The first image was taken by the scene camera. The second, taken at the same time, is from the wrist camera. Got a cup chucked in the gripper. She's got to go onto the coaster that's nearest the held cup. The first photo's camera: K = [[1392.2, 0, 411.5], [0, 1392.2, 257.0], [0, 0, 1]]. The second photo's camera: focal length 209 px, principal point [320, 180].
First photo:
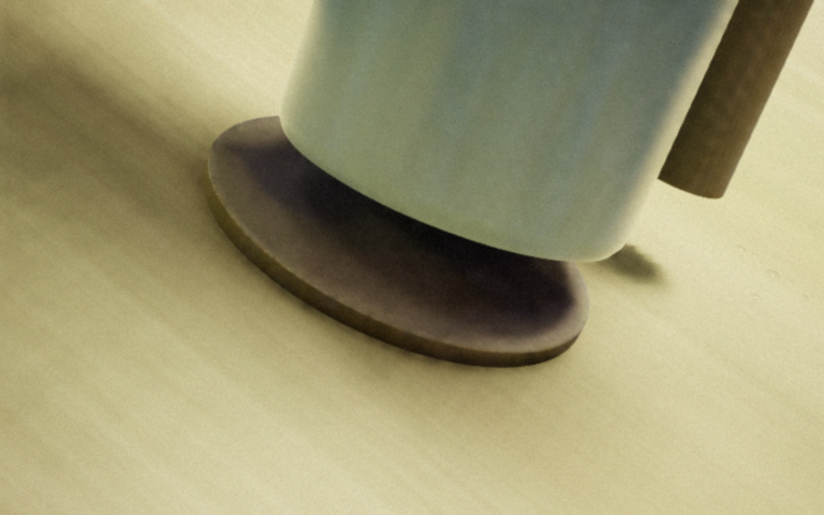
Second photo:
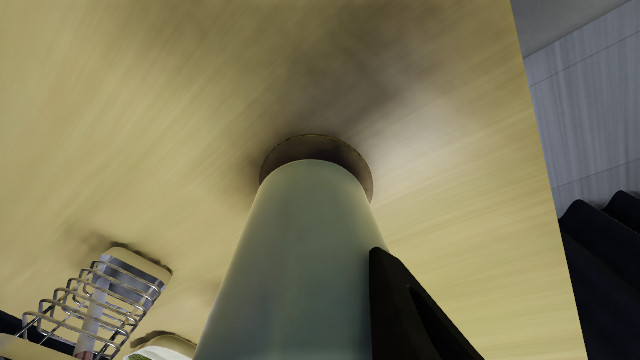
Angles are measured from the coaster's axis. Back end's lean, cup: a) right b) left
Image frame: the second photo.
a

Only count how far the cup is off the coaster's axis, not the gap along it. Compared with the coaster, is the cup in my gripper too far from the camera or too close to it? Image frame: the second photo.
It's too far from the camera.

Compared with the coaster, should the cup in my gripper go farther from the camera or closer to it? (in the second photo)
It should go closer to the camera.

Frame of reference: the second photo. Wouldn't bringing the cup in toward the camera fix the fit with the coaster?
Yes
